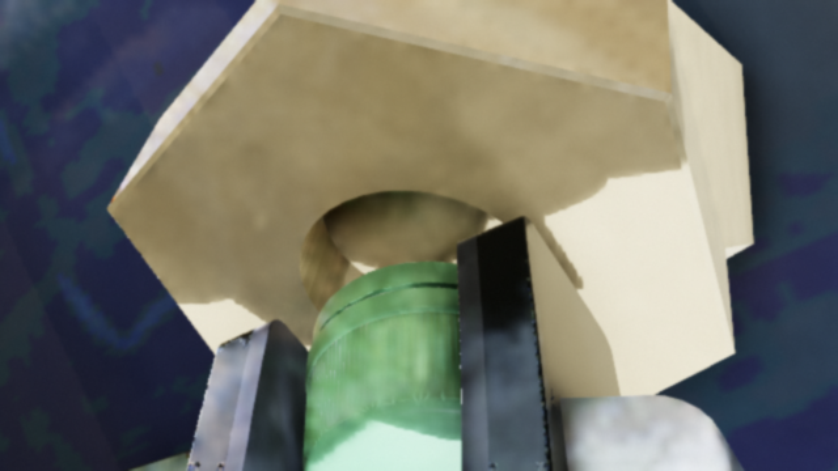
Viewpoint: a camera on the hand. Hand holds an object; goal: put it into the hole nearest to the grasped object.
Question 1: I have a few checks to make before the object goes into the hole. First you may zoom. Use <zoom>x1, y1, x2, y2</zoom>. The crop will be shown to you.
<zoom>250, 40, 680, 470</zoom>
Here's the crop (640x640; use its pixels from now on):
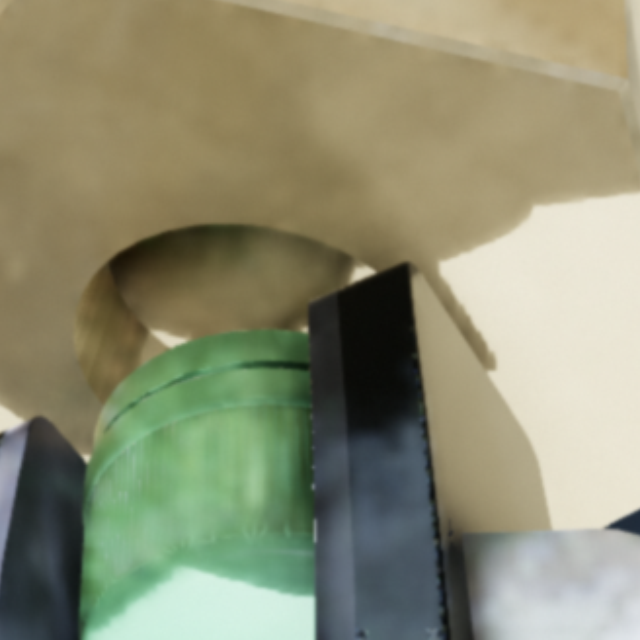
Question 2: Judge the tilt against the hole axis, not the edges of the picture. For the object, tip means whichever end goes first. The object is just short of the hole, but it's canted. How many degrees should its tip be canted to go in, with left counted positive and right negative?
-10°
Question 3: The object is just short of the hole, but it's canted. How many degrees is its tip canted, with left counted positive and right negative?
+10°
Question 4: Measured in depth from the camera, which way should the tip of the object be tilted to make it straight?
Toward the camera
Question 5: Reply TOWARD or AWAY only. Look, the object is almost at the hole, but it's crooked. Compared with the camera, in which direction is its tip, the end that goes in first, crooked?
AWAY
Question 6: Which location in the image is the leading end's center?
[260, 445]
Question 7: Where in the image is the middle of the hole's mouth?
[252, 363]
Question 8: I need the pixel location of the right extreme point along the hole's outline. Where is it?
[432, 402]
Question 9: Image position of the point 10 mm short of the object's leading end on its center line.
[264, 553]
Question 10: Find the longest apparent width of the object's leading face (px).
332
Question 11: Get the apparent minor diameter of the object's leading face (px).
218
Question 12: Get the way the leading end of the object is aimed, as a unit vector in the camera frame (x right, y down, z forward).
[-0.02, -0.68, 0.73]
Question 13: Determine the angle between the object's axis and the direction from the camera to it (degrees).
49
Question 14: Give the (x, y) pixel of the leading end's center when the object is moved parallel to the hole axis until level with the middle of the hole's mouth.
[276, 369]
